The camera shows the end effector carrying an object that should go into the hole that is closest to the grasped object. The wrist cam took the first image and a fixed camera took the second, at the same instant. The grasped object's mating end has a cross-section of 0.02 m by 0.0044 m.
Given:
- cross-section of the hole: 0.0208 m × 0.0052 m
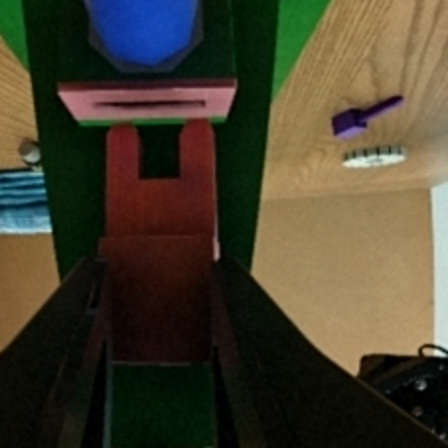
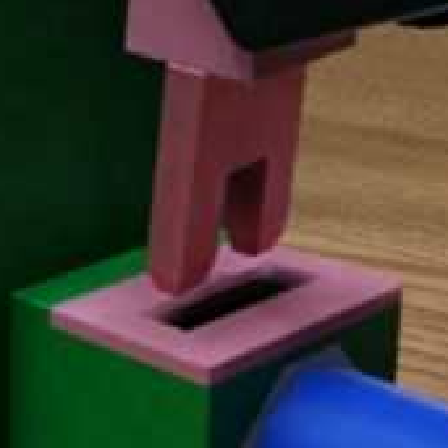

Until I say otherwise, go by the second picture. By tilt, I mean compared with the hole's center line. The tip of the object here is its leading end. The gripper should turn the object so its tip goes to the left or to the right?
So the tip goes to the right.
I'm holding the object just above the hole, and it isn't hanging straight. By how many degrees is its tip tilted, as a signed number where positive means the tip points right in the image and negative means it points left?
-4°
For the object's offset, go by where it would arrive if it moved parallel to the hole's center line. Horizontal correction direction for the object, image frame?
right
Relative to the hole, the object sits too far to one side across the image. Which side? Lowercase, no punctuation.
left
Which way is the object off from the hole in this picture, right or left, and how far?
Left, 1.6 mm
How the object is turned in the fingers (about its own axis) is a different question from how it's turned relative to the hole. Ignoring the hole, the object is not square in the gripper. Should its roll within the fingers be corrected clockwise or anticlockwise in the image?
Clockwise
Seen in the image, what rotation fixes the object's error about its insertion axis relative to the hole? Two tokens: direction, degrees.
clockwise 7
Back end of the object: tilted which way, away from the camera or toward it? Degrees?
Toward the camera, 3°
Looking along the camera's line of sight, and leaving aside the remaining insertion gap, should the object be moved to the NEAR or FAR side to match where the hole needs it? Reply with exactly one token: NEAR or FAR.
FAR
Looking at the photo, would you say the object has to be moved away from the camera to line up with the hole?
Yes
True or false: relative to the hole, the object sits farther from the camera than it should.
False
